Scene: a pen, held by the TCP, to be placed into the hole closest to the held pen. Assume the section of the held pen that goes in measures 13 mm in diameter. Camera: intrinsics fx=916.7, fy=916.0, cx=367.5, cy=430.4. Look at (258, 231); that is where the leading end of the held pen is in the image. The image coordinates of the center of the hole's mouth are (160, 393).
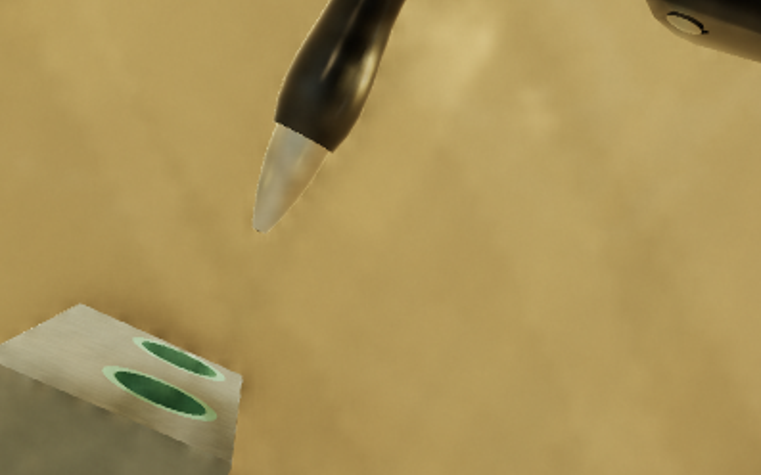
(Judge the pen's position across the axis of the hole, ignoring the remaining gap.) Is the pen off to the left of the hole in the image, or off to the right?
It's off to the right.
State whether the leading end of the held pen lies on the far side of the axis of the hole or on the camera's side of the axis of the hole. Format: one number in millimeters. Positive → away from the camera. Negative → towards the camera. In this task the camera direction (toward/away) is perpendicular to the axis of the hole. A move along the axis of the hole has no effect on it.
-5.2
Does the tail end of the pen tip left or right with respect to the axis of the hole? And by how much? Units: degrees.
1° right
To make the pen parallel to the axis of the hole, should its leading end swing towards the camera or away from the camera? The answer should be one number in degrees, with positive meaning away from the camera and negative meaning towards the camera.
-3
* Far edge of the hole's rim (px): (165, 383)
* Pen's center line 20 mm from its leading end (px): (311, 119)
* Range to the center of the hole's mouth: 16.7 cm
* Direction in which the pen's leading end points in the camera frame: [-0.46, 0.87, 0.20]
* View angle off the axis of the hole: 77°
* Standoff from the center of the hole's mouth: 33.1 mm
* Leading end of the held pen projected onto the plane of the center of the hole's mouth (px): (179, 408)
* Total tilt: 3°
